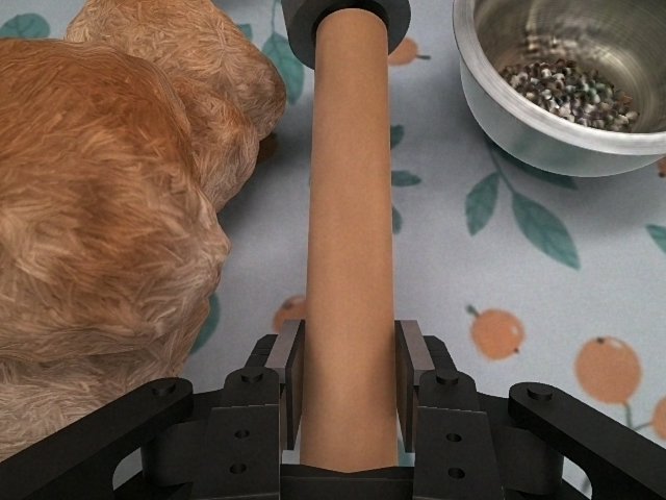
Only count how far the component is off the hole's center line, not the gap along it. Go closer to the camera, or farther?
Farther.

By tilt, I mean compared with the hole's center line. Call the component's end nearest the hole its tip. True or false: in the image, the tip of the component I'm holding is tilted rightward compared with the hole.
True

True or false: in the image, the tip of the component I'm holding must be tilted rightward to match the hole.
False
